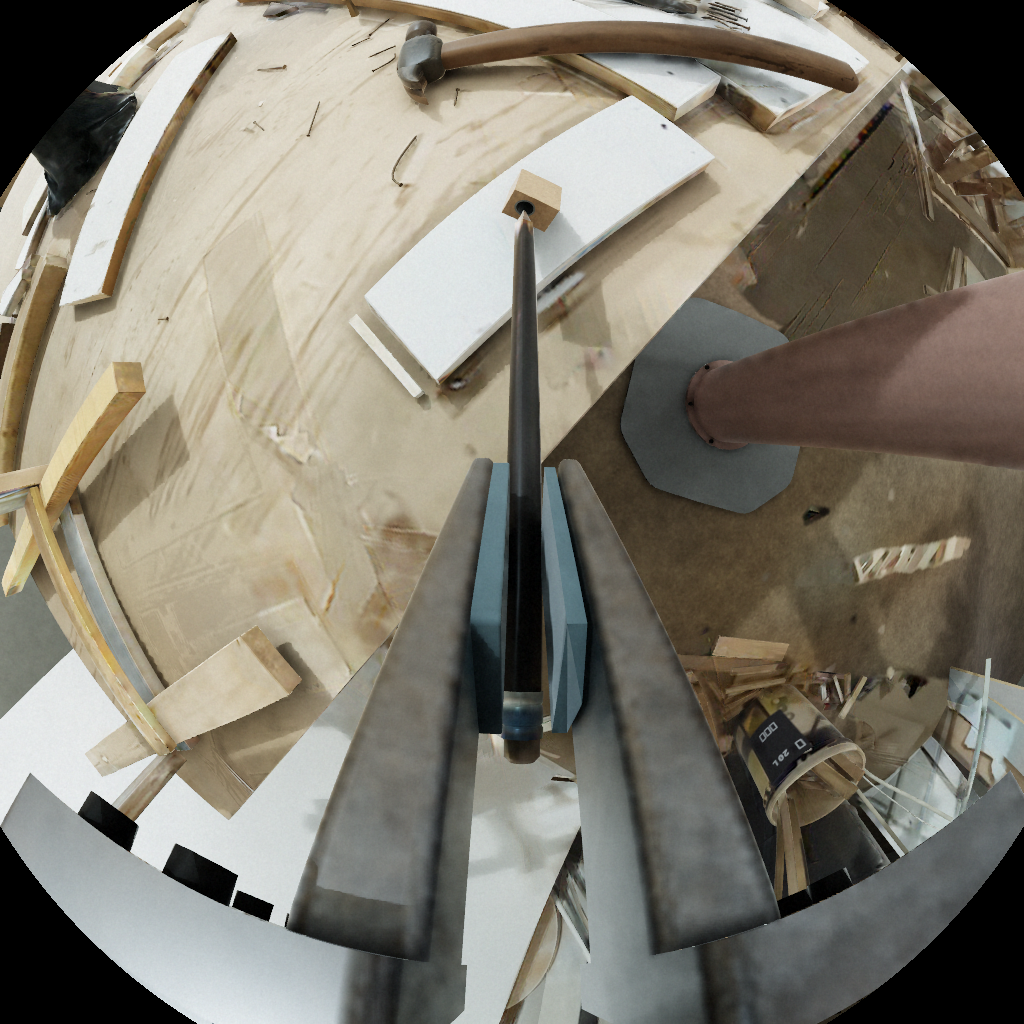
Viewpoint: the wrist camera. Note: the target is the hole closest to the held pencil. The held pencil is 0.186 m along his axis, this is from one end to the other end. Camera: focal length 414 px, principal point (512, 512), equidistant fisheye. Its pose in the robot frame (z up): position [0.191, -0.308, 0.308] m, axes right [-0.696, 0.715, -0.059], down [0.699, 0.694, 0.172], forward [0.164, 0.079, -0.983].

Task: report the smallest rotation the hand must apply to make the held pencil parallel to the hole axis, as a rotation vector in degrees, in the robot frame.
[2, 2, -5]
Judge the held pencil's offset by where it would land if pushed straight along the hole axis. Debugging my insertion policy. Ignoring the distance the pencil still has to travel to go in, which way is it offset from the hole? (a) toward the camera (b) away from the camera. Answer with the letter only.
b
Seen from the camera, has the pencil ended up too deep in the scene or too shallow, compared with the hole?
Too deep
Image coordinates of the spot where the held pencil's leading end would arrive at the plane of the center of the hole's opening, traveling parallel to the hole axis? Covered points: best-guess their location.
(524, 209)
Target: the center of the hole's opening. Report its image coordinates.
(524, 208)
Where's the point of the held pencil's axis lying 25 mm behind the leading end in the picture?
(524, 237)
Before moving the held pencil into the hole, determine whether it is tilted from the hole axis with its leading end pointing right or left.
Left
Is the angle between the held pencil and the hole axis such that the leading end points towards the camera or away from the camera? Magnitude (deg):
1 degree away
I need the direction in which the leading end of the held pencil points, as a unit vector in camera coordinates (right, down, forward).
[0.02, -0.92, 0.39]
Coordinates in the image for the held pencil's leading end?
(524, 210)
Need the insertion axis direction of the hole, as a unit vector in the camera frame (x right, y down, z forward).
[0.12, -0.91, 0.39]
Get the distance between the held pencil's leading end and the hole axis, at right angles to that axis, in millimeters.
1
